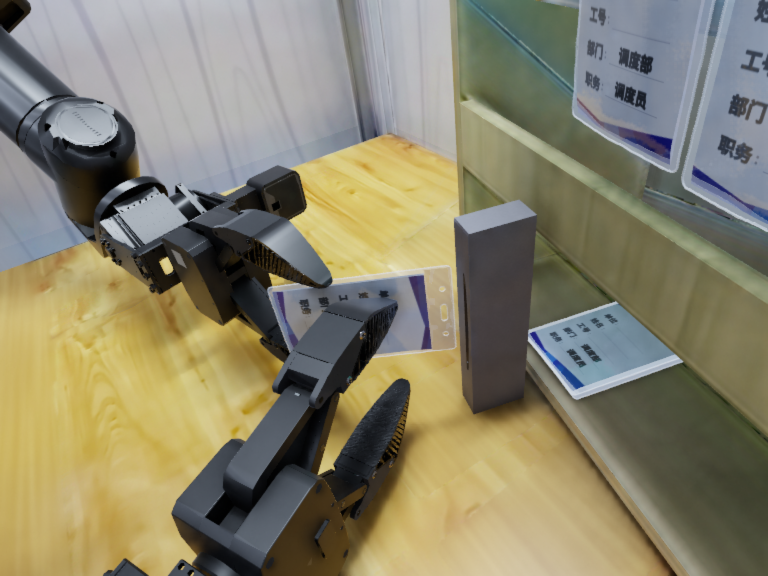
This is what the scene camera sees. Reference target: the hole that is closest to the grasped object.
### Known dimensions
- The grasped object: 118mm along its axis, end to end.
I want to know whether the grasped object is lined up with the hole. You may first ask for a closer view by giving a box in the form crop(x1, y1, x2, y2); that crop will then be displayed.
crop(240, 200, 510, 470)
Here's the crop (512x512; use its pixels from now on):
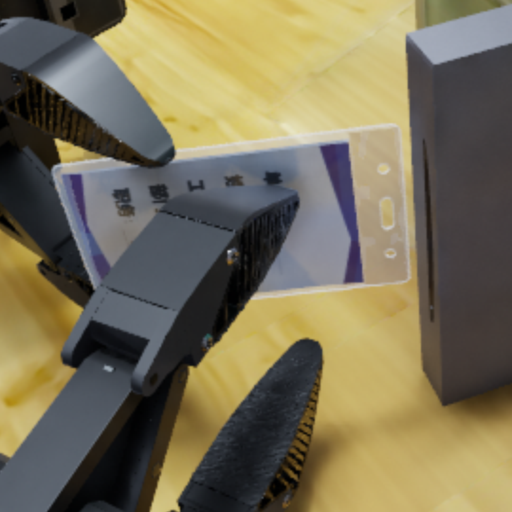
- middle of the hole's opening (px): (429, 241)
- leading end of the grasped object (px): (406, 209)
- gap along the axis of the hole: 8.8 mm
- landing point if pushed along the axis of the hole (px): (429, 202)
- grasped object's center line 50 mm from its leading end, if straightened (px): (271, 251)

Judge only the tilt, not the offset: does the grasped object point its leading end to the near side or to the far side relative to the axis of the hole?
near side

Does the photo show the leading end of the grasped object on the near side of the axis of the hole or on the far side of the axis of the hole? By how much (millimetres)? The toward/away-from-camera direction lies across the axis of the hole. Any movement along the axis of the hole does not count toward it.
Hard to tell from this view: probably between 18.0 mm to the near side and 7.0 mm to the near side. A closer look or another angle would help.

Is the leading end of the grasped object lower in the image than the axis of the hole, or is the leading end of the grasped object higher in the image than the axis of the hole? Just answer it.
higher

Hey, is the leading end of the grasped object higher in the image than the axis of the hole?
yes

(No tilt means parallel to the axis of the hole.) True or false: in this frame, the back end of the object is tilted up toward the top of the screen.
True

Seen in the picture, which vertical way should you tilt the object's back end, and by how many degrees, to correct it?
Down, 11°
